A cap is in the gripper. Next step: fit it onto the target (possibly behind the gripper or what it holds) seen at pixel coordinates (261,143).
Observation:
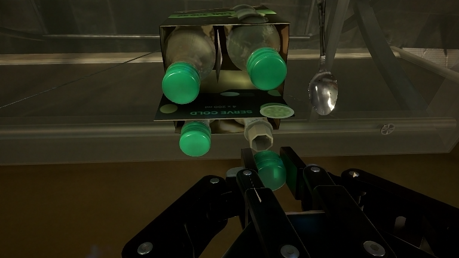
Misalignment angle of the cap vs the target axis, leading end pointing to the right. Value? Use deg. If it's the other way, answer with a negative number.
-2
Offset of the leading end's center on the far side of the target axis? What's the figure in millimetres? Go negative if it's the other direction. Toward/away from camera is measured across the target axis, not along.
+1.8
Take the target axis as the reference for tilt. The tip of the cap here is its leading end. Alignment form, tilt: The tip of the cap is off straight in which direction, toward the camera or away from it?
The tip is off straight by 7° away from the camera.
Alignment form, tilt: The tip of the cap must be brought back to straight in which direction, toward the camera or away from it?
The tip must be brought back 7° toward the camera.
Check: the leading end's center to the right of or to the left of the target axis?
left
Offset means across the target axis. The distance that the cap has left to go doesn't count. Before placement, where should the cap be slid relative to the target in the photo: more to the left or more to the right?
It should be slid more to the right.
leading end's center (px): (265, 163)
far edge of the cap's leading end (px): (268, 176)
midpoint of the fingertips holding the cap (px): (265, 158)
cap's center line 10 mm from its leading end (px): (267, 172)
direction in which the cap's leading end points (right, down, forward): [-0.05, -0.47, 0.88]
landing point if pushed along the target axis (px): (260, 145)
